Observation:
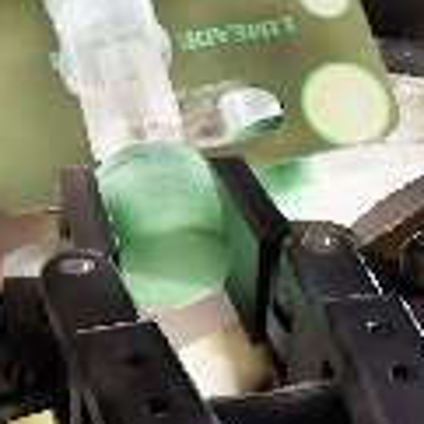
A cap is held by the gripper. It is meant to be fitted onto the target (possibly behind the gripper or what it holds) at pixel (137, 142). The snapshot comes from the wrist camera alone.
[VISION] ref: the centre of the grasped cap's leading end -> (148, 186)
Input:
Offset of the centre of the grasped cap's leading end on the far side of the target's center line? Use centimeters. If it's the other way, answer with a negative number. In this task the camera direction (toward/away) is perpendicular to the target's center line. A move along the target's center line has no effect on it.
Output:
-0.17

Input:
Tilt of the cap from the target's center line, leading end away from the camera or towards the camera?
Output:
away

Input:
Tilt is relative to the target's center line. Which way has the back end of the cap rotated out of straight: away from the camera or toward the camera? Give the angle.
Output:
Toward the camera, 23°

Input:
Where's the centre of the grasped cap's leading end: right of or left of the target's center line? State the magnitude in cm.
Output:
0.00 cm

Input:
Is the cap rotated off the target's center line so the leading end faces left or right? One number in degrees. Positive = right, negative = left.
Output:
+1

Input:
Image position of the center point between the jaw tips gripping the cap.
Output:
(149, 206)

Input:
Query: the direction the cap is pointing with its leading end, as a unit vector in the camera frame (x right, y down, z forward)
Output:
[-0.07, -0.64, 0.77]

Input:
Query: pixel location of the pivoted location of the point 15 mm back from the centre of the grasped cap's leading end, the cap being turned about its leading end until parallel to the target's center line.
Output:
(166, 255)

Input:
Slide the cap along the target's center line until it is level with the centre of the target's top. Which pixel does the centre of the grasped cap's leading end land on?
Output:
(136, 139)
